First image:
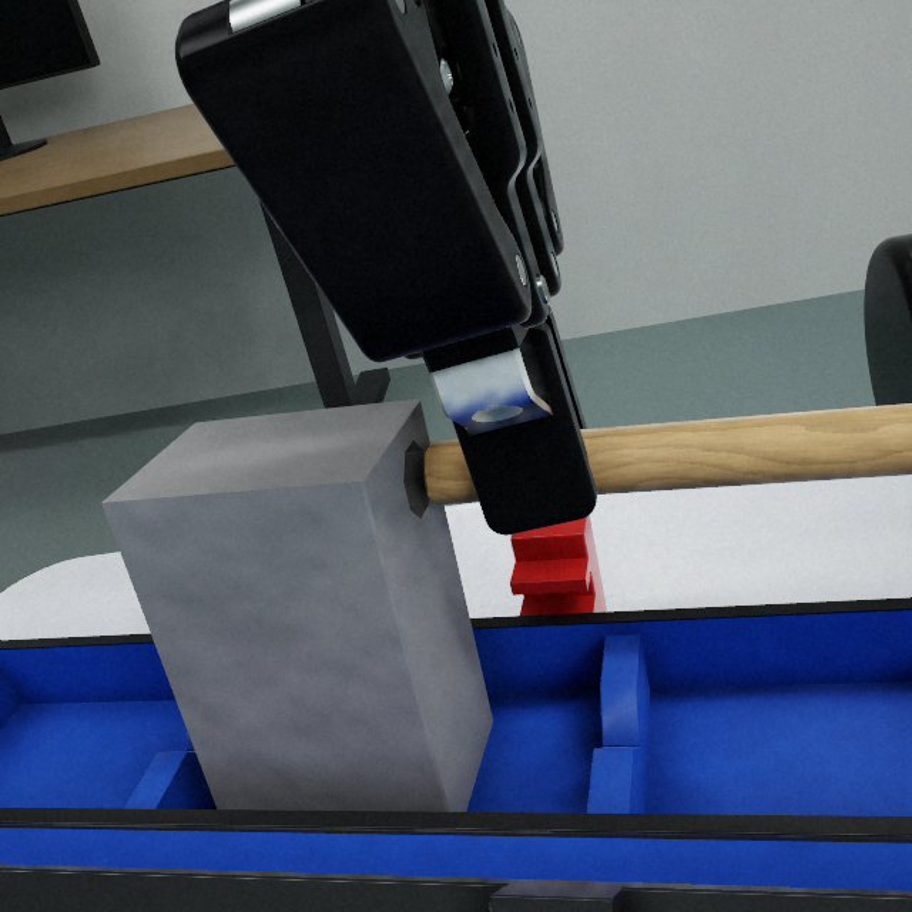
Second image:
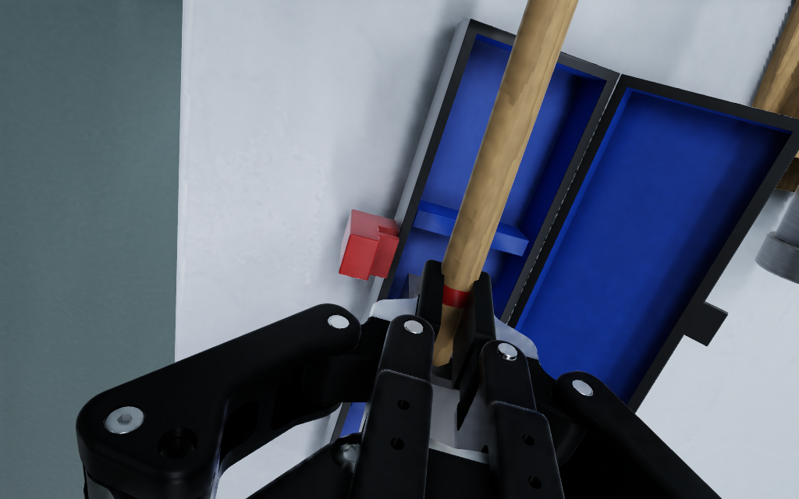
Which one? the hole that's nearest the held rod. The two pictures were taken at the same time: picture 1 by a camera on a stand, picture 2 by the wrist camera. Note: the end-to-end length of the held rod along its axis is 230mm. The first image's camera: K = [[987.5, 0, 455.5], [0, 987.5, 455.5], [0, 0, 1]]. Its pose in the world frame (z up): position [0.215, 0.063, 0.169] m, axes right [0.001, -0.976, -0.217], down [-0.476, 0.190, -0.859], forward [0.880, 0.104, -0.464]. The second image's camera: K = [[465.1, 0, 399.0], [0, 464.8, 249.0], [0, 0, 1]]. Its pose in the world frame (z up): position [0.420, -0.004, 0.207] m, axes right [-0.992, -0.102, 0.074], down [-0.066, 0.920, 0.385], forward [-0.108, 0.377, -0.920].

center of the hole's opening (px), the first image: (417, 479)
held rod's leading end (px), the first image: (430, 473)
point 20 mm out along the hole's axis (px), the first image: (514, 471)
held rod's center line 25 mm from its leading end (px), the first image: (552, 464)
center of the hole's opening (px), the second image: (443, 365)
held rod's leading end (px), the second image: (430, 356)
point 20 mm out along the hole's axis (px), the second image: (463, 317)
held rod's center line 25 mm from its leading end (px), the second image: (452, 293)
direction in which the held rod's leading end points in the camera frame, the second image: [-0.27, 0.91, 0.32]
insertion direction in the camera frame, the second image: [-0.31, 0.89, 0.35]
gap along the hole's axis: 1.2 mm
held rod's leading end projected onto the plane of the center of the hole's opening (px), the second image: (429, 359)
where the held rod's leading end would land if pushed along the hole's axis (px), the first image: (424, 473)
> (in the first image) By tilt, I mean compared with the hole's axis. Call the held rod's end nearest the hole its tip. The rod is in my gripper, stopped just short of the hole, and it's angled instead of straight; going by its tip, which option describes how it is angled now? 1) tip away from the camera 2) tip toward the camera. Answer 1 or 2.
2
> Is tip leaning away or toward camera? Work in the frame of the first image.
toward
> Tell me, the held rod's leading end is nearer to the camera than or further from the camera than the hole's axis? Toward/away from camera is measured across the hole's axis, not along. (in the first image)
further
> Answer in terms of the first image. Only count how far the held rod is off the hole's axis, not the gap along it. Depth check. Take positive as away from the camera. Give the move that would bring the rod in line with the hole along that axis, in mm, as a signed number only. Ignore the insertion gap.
-5.0
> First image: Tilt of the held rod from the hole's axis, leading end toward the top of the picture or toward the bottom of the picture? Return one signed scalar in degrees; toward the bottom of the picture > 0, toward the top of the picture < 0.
-1
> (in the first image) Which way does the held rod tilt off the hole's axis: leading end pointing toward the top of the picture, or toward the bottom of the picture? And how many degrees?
up, 1°
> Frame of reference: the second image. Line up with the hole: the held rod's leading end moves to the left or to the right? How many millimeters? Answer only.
right, 5.1 mm
